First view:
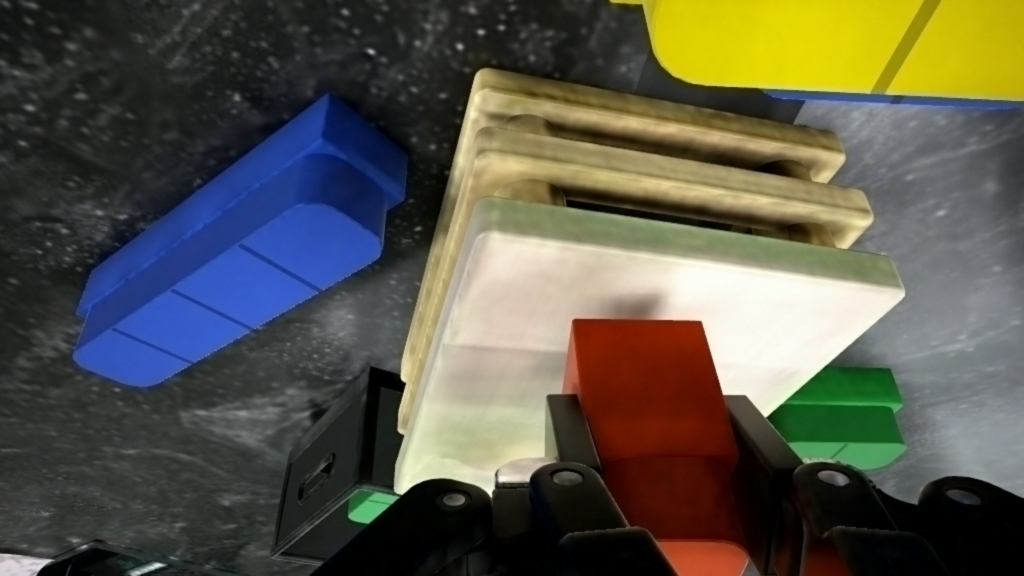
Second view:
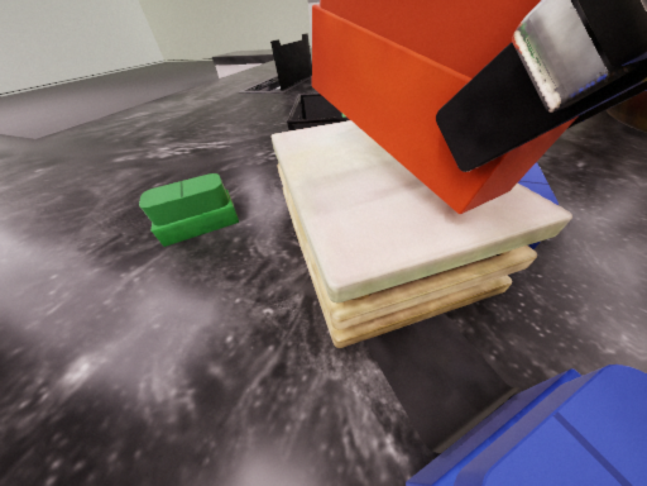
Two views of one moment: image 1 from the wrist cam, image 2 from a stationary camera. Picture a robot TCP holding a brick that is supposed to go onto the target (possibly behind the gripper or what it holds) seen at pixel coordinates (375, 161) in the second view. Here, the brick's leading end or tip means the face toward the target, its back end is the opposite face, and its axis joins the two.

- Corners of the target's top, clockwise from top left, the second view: (269, 134), (392, 112), (579, 215), (329, 289)
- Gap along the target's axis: 21.7 mm
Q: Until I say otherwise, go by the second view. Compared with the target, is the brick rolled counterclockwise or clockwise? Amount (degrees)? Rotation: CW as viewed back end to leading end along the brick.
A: Counterclockwise, 11 degrees
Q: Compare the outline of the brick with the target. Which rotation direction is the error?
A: Counterclockwise
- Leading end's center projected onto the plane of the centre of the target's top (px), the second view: (384, 166)
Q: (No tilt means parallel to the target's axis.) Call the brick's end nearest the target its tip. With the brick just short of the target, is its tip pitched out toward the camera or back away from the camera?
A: Back away from the camera
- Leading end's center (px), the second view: (389, 127)
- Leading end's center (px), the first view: (603, 471)
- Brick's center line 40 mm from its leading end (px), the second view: (417, 28)
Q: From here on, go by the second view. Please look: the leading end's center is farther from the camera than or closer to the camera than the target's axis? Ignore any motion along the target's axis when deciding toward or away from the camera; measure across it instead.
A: Closer
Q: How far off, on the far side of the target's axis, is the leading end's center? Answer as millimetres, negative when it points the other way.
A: -5.2
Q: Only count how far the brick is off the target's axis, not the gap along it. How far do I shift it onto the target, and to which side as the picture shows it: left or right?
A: 6.0 mm to the left
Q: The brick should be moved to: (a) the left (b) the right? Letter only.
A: a
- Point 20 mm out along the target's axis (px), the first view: (603, 475)
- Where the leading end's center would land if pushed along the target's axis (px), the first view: (596, 403)
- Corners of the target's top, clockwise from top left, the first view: (476, 230), (915, 292), (659, 511), (390, 495)
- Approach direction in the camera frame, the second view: [0.07, 0.71, 0.70]
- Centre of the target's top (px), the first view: (596, 415)
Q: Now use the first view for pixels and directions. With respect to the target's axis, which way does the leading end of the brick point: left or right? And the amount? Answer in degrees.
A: Left, 1 degree
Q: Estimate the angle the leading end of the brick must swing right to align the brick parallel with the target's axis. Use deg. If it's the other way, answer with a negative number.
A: 1
